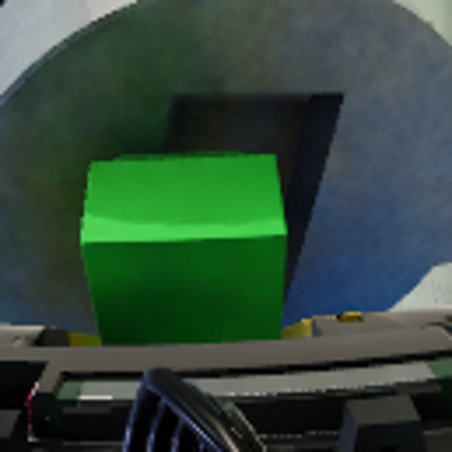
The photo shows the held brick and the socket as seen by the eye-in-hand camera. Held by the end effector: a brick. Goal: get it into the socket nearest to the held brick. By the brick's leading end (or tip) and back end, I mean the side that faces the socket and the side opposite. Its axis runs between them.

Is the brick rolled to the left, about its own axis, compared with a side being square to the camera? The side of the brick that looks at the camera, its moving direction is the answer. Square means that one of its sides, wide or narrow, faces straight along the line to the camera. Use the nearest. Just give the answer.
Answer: yes
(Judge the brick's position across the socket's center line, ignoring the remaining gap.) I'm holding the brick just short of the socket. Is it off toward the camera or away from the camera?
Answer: It's off away from the camera.
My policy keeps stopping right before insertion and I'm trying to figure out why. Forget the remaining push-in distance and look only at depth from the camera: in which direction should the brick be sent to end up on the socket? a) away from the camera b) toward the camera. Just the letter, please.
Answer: b
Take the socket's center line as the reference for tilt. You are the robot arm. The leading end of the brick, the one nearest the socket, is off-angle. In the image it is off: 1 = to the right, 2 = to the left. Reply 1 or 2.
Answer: 1
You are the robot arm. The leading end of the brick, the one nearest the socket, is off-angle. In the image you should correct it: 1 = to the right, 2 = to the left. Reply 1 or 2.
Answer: 2
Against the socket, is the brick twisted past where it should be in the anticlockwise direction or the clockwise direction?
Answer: anticlockwise
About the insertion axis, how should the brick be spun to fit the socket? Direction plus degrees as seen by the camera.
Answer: CW 10.0°
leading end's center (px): [190, 261]
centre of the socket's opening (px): [233, 226]
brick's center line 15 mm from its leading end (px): [191, 320]
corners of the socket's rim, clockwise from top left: [171, 94], [345, 92], [278, 323], [139, 333]
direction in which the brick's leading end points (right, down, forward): [0.02, -0.53, 0.85]
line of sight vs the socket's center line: 46.1 degrees
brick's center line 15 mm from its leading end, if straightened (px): [204, 318]
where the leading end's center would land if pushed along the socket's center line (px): [187, 251]
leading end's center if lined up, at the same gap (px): [236, 236]
